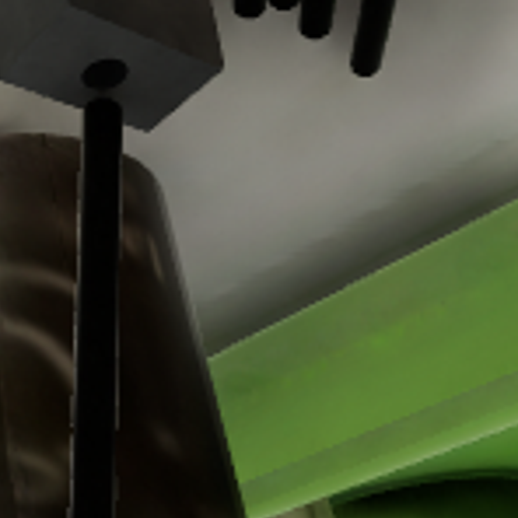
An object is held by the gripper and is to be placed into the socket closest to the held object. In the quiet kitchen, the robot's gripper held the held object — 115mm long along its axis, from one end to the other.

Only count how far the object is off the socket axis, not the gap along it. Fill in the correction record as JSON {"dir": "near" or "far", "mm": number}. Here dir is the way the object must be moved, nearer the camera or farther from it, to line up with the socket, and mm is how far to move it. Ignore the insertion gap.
{"dir": "near", "mm": 2.8}
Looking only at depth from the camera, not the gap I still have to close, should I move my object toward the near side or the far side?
Toward the near side.
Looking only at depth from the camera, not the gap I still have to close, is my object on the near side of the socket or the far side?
It's on the far side.
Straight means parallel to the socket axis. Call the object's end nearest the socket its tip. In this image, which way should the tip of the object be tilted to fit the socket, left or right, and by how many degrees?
Left, 9 degrees
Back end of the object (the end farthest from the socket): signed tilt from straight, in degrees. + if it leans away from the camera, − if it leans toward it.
-5°
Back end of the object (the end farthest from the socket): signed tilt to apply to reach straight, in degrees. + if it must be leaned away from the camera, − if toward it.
5°
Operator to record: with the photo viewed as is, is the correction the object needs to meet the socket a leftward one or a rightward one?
Rightward
